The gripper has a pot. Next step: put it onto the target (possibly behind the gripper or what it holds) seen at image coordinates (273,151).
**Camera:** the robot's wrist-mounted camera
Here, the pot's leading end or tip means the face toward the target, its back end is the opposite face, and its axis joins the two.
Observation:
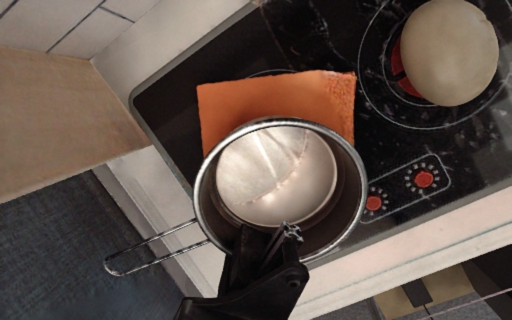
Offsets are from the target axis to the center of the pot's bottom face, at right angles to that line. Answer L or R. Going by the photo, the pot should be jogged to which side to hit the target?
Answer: L
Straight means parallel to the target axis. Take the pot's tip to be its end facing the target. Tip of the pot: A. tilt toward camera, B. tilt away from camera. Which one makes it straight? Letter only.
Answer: B
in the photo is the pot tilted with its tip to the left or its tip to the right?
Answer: left
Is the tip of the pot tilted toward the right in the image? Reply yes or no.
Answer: no
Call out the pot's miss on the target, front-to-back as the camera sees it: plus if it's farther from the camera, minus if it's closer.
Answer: +14 mm
